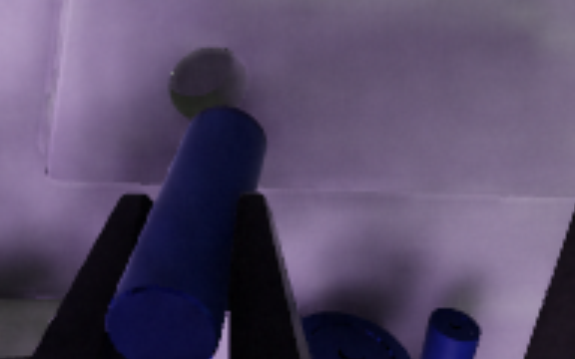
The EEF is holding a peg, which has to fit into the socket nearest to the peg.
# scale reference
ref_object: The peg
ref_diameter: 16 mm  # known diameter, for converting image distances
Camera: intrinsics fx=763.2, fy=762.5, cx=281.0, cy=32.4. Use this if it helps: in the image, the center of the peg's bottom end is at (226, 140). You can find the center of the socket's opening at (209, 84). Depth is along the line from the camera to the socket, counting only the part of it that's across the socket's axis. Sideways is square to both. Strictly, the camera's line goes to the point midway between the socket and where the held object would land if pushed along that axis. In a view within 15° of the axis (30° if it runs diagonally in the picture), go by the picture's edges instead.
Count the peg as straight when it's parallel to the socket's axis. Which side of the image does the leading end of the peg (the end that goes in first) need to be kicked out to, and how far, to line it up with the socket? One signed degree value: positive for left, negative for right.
24°

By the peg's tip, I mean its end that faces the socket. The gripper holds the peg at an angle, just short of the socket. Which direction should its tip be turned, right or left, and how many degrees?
Left, 24 degrees

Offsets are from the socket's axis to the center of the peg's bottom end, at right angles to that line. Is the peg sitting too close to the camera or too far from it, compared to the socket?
Too far

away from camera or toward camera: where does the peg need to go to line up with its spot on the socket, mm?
toward camera, 4.6 mm
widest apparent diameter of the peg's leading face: 82 px
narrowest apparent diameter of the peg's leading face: 69 px
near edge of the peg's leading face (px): (209, 106)
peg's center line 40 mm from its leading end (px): (177, 286)
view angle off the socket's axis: 26 degrees
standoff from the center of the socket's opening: 16.1 mm
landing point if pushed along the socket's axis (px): (208, 107)
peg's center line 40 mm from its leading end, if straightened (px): (290, 260)
